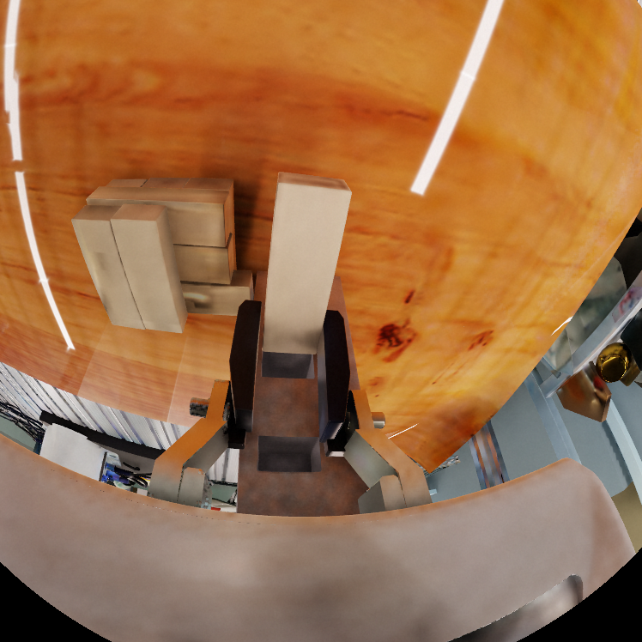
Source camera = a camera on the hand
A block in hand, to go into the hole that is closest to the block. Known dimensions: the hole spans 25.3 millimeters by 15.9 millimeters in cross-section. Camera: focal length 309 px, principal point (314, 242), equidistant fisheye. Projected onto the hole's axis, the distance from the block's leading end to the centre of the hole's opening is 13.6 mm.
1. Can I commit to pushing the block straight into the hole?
Not yet. Tilt the block's rear end 7.9° to the near side, pivoting on its leading end. Shift the block 0.8 mm right and 3.4 mm to the near side. Then guide it straight in.
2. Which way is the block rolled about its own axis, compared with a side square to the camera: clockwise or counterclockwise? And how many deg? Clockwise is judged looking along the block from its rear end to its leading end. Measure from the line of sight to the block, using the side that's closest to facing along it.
Counterclockwise, 7.4°
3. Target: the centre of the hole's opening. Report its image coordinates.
(287, 364)
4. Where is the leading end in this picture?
(288, 342)
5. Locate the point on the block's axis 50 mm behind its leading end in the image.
(303, 245)
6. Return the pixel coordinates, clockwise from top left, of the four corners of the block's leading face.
(263, 329), (313, 332), (316, 355), (261, 352)
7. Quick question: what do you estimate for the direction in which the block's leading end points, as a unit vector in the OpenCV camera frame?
[-0.15, 0.88, 0.44]
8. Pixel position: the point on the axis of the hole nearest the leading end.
(289, 348)
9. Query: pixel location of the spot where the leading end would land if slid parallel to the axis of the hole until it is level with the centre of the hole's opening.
(286, 358)
